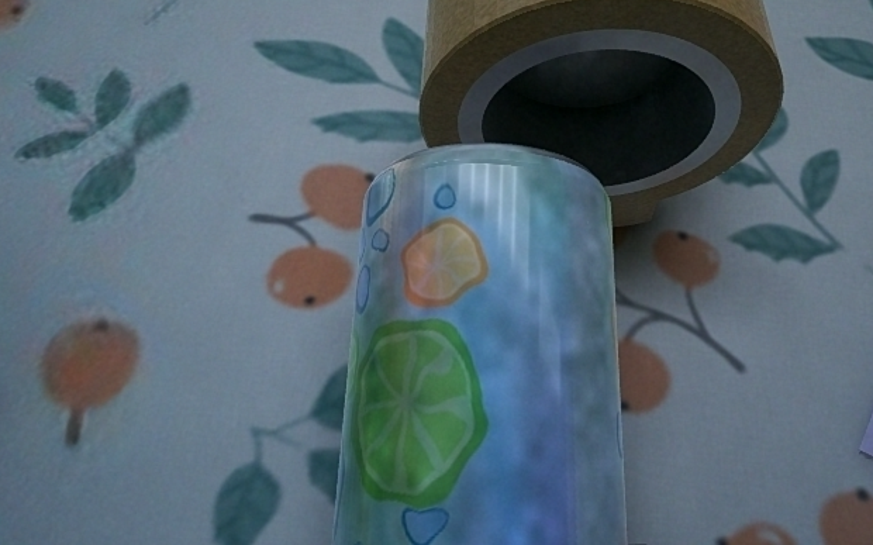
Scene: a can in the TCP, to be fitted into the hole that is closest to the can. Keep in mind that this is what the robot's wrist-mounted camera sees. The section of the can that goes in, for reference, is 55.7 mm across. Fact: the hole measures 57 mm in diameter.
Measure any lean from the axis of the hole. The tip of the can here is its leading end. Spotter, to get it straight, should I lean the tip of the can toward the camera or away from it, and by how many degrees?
Away from the camera, 9°
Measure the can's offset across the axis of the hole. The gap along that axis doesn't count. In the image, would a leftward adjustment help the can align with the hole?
No
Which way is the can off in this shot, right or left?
It's off to the left.
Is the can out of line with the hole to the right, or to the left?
left
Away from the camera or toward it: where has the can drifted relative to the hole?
Toward it
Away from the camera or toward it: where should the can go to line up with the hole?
Away from it
